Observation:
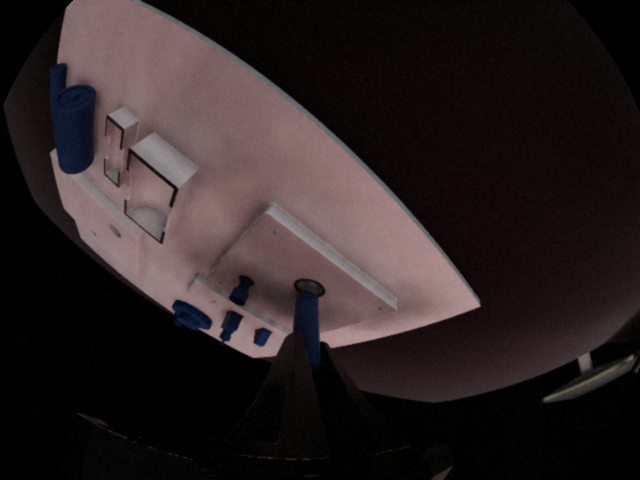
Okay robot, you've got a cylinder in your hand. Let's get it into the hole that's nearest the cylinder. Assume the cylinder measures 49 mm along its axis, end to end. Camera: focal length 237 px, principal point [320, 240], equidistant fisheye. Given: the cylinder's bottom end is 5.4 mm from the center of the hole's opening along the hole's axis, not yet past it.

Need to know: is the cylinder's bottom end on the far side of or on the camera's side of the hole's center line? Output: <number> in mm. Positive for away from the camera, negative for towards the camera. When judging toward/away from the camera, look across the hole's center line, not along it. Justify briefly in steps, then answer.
Leading end at [306, 298], hole at [309, 288]
Gap along the axis ≈ 5.4 mm
Pushed straight in, it lands at [308, 291]
Its miss has a component of 3.4 px away from the camera
Scale that way ≈ 0.77 px/mm
Offset = 3.4 / 0.77 = 4.4 mm
So: 4.4

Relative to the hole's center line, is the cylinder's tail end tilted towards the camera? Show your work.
If it were straight, the cylinder would be seen about 61° from end-on
It's seen about 52° from end-on
Its tail end leans 61 - 52 = 9° towards the camera, so its leading end points away from the camera
So: Yes

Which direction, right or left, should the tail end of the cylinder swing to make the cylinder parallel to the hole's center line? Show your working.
Leading end at [306, 298]
30 mm back along its center line: [306, 337]
If it were straight, that would be at [294, 338]
The difference has a component of 10.4 px right
At about 1.67 px/mm, that's 10.4 / 1.67 = 6.2 mm
Its tail end leans asin(6.2 / 30) = 12° that way, so its leading end points left
So: Left

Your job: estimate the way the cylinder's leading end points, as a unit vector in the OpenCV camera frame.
[-0.03, -0.62, 0.79]

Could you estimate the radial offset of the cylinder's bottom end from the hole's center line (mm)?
4.4 mm
